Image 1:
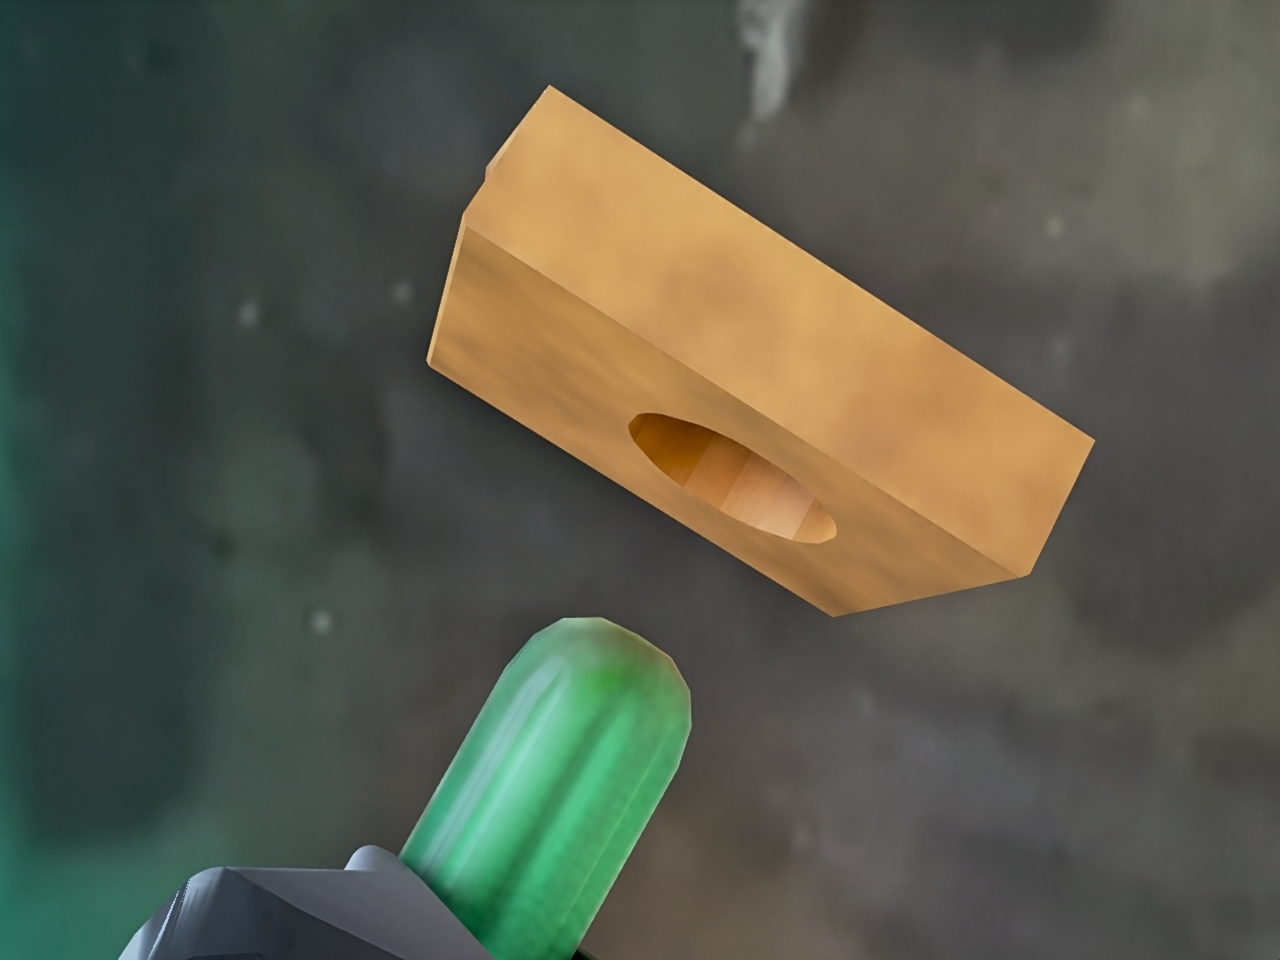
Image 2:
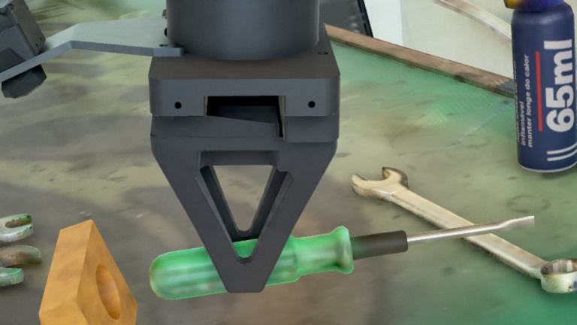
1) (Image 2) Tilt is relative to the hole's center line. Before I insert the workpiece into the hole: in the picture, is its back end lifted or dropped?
Dropped

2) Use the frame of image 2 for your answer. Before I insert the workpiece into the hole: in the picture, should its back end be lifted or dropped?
Lifted

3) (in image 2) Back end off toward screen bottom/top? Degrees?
Toward screen bottom, 9.5°

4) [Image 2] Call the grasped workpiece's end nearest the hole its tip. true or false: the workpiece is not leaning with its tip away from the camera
true

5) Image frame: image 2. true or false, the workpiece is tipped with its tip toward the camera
true
